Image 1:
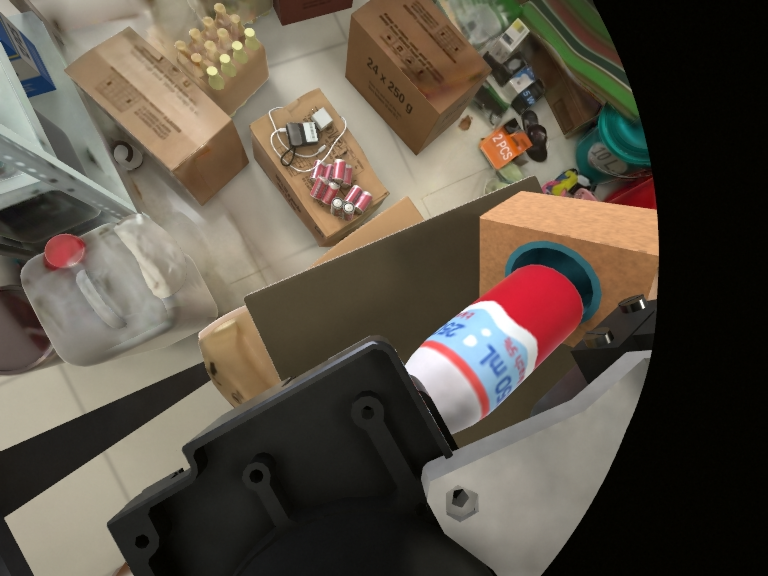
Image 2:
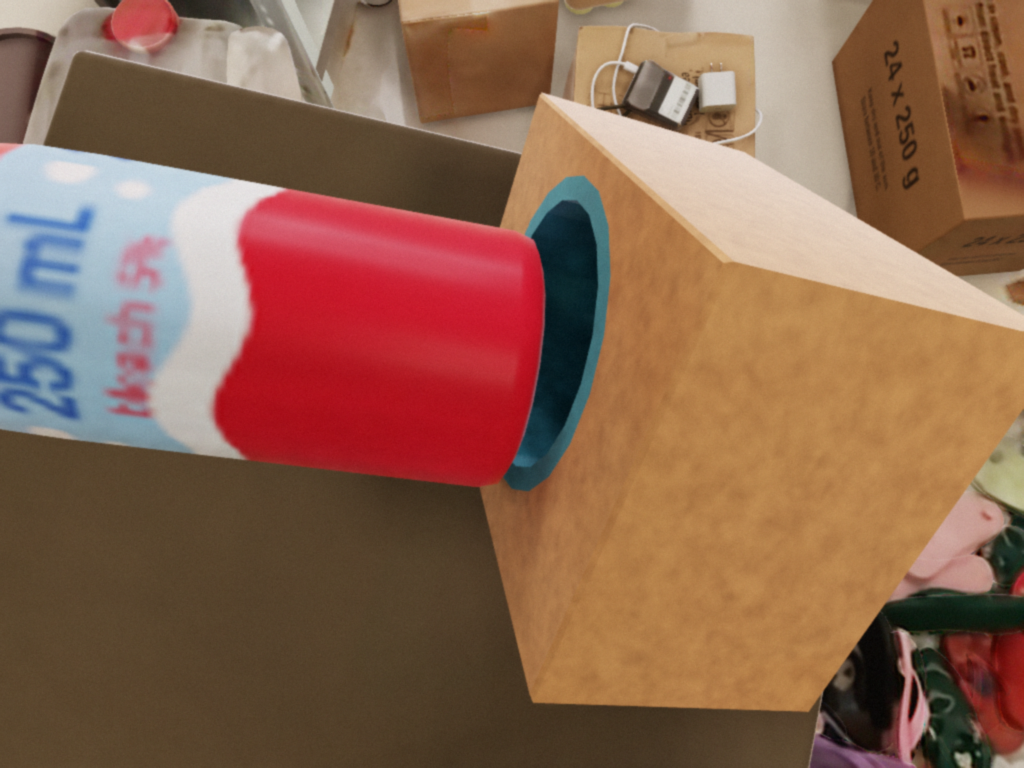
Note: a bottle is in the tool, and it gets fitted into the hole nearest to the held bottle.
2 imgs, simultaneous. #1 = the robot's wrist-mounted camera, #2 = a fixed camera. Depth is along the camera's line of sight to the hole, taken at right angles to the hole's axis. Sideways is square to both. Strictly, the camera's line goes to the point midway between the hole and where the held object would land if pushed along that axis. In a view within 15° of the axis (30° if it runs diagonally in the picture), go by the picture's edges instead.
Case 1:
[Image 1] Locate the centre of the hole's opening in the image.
[548, 285]
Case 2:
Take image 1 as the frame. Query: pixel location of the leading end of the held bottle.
[546, 296]
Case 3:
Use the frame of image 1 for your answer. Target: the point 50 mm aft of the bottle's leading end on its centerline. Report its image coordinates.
[491, 344]
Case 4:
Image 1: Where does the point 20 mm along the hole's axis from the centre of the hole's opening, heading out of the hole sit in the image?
[531, 302]
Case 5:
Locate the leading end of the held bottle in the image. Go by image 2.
[516, 362]
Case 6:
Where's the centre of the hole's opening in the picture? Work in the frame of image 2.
[539, 333]
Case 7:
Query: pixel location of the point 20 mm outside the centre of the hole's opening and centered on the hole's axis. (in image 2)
[429, 312]
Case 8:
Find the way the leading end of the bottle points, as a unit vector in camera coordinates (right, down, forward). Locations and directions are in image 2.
[0.97, 0.14, 0.19]
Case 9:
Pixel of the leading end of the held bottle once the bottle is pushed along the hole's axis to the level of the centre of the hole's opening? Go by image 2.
[529, 365]
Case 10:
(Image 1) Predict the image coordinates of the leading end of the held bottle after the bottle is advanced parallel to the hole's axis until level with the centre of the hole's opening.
[548, 294]
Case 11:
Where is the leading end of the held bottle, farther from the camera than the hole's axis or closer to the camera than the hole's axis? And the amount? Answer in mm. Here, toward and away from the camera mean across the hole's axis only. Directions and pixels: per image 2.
farther, 1.9 mm
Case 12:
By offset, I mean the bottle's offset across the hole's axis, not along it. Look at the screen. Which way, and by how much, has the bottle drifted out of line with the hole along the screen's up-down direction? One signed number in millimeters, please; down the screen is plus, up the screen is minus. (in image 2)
+5.8 mm
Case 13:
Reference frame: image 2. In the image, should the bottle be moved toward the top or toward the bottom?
Top
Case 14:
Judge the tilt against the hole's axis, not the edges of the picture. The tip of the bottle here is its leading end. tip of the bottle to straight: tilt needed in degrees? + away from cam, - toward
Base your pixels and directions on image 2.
+6.7°
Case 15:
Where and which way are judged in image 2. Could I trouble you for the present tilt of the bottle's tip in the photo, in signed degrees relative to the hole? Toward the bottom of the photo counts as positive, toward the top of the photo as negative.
-1.6°
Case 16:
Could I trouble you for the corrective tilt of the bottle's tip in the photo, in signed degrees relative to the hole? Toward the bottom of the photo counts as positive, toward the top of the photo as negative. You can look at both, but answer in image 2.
+1.6°
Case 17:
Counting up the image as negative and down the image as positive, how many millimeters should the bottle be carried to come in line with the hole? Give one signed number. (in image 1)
-3.7 mm
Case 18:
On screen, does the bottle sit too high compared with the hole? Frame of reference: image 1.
No
